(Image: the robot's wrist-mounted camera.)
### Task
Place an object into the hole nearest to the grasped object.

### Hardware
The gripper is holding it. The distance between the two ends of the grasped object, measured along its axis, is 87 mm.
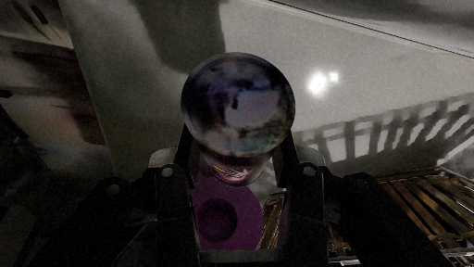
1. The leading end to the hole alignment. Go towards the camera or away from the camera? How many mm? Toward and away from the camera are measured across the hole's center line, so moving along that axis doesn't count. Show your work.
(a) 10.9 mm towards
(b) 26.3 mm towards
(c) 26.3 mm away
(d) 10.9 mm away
Leading end at (235, 157), hole at (216, 218)
Gap along the axis ≈ 95.4 mm
Pushed straight in, it lands at (236, 205)
Its miss has a component of 10.5 px away from the camera
Scale that way ≈ 0.96 px/mm
Offset = 10.5 / 0.96 = 10.9 mm
So: a
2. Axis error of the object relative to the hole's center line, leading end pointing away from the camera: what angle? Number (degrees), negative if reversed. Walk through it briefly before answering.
If it were straight, the object would be seen about 32° from end-on
It's seen about 13° from end-on
Its tail end leans 32 - 13 = 19° towards the camera, so its leading end points away from the camera
So: 19
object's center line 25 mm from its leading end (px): (235, 148)
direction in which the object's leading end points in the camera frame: [-0.01, 0.33, 0.95]
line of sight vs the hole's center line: 18 deg
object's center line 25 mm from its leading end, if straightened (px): (235, 136)
